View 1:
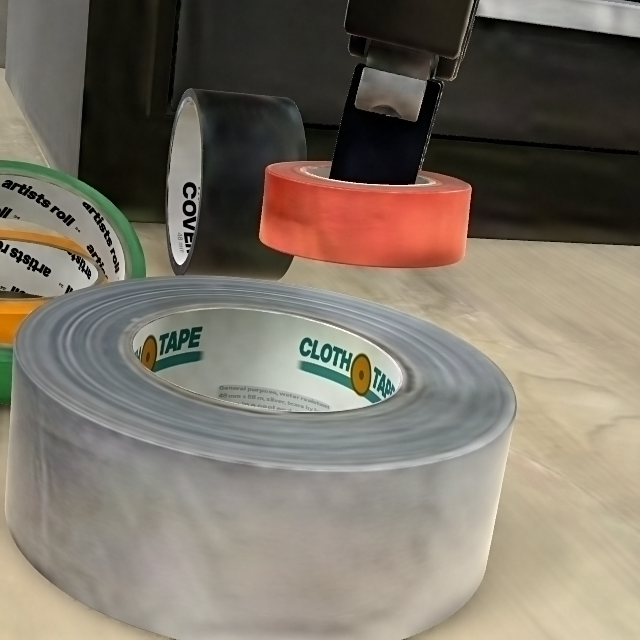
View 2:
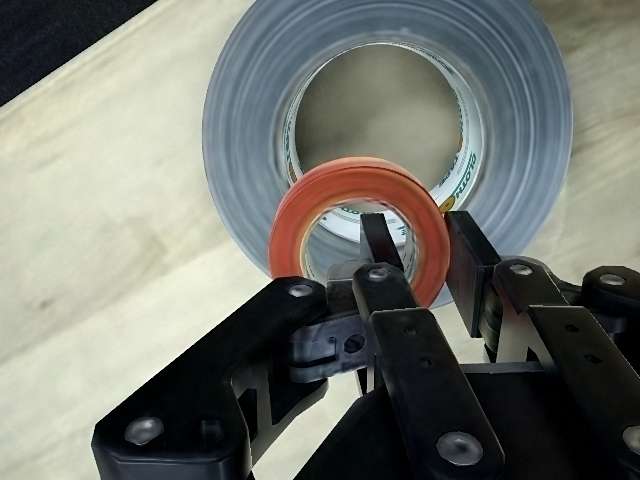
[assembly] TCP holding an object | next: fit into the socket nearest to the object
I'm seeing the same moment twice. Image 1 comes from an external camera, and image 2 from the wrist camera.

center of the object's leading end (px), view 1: (361, 246)
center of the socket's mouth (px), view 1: (267, 355)
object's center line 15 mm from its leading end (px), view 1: (366, 189)
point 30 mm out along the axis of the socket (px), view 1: (281, 254)
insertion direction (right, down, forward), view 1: [-0.14, 0.94, 0.33]
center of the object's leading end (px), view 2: (356, 238)
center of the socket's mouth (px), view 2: (381, 148)
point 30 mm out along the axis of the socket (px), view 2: (385, 166)
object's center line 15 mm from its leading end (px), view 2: (360, 252)
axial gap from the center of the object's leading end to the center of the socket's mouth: 38.6 mm
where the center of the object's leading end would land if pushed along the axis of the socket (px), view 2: (356, 205)
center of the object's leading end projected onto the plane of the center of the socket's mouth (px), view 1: (339, 382)
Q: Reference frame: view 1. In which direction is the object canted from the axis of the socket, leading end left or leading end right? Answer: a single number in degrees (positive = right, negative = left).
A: 3
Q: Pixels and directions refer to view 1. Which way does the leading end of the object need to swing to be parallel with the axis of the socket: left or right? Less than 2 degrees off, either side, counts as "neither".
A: left
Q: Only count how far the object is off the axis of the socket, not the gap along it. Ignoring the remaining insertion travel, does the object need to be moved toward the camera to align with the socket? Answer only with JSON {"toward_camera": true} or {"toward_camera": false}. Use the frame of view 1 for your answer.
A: {"toward_camera": false}
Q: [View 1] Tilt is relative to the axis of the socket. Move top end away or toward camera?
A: toward
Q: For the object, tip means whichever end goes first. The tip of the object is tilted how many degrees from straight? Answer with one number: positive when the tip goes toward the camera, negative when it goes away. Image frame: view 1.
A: +5°
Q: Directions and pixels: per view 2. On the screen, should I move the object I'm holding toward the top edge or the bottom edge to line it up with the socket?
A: top
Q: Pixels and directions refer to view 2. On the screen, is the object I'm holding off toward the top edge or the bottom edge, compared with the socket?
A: bottom
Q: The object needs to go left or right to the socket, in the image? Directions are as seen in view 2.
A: Right
